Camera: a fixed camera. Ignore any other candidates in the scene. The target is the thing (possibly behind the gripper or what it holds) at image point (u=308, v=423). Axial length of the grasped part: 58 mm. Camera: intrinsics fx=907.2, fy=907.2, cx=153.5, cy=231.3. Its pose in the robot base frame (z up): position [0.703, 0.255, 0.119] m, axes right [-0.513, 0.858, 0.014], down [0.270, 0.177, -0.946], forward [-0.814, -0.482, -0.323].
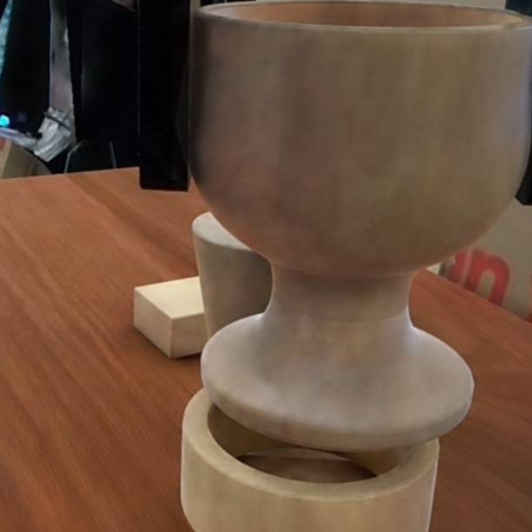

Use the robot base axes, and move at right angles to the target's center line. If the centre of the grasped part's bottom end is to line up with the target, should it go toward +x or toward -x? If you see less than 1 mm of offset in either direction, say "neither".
+x
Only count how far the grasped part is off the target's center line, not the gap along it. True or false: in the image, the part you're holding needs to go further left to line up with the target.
True
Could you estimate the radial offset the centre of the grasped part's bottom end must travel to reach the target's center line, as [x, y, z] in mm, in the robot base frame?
[1.2, -3.0, 0.0]
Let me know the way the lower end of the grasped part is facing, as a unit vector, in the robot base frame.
[0.00, 0.01, -1.00]
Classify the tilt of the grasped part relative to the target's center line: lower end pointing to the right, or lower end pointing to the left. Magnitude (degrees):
right, 1°
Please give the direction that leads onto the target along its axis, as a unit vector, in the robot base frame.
[0.00, 0.00, -1.00]
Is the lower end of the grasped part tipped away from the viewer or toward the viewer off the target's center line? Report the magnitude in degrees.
0°
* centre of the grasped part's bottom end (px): (332, 384)
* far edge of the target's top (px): (314, 365)
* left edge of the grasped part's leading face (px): (202, 371)
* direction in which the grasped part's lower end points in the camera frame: [-0.01, 0.95, 0.31]
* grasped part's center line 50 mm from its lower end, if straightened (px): (359, 66)
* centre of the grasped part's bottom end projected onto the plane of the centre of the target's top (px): (328, 424)
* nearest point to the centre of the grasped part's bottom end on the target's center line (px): (311, 382)
